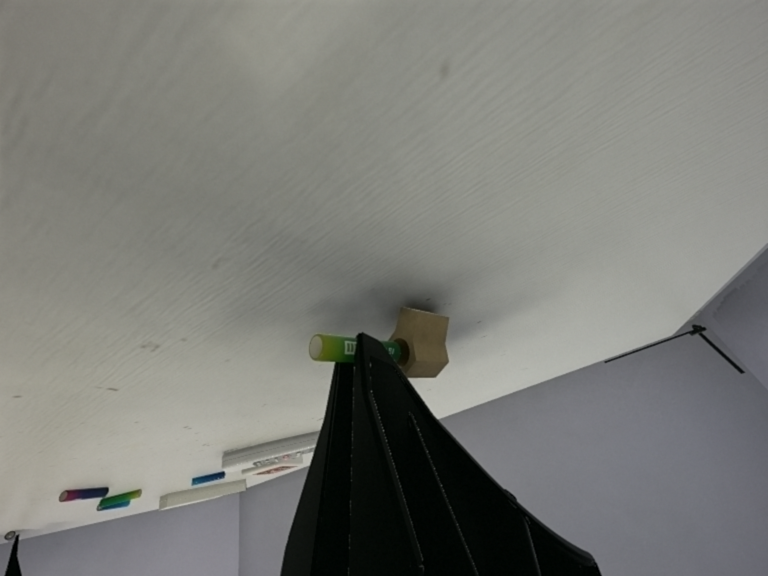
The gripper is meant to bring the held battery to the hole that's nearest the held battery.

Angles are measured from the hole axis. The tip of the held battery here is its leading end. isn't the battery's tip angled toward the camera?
no
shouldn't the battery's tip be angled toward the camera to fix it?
yes
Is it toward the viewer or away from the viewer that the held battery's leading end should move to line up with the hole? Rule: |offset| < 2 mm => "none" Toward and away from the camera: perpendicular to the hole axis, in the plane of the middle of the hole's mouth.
none
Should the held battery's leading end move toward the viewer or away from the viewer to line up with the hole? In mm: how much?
0 mm
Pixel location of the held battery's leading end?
[394, 352]
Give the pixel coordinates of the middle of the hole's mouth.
[398, 352]
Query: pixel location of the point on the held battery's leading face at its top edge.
[395, 341]
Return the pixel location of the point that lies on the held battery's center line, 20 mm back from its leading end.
[363, 350]
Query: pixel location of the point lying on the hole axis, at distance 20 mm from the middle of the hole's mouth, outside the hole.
[366, 350]
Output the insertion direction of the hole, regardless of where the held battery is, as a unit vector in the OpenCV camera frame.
[0.75, 0.19, 0.64]
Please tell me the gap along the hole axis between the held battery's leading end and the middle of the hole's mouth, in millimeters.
3
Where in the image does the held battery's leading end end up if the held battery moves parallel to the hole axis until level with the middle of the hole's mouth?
[399, 352]
